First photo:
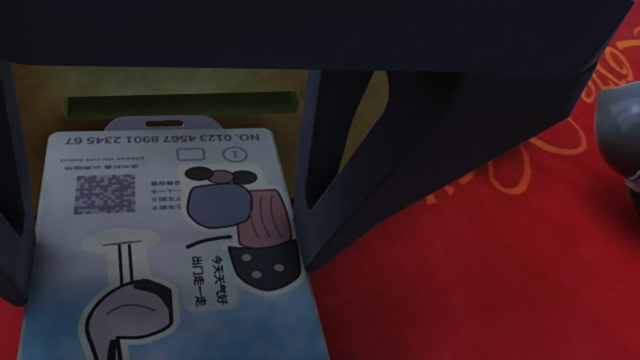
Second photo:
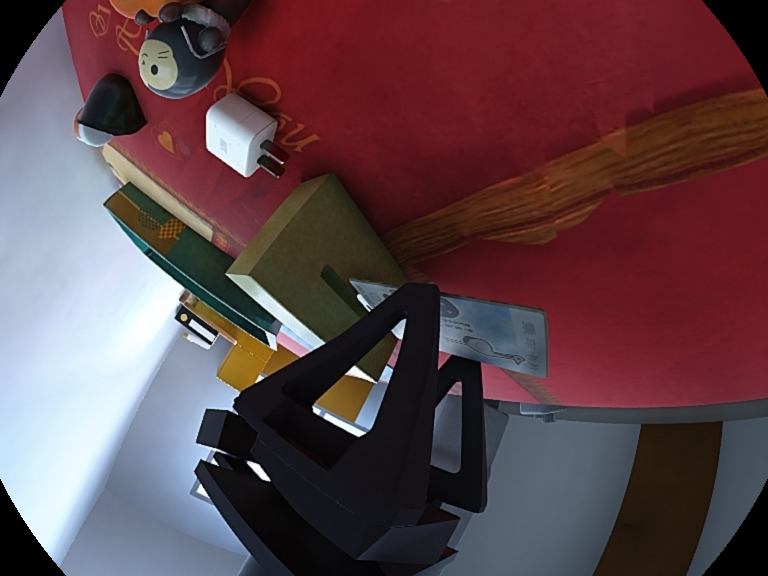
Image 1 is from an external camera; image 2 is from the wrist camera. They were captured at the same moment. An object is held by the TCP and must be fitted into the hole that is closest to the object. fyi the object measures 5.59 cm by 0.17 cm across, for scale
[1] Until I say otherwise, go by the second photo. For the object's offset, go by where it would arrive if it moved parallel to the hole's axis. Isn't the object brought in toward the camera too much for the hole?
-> No
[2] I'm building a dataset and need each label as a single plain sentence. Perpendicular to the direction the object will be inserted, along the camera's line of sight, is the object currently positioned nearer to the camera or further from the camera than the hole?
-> It is positioned further from the camera.
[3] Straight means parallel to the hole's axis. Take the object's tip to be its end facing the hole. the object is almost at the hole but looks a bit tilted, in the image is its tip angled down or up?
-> its tip is angled up.
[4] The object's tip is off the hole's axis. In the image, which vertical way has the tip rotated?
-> Up
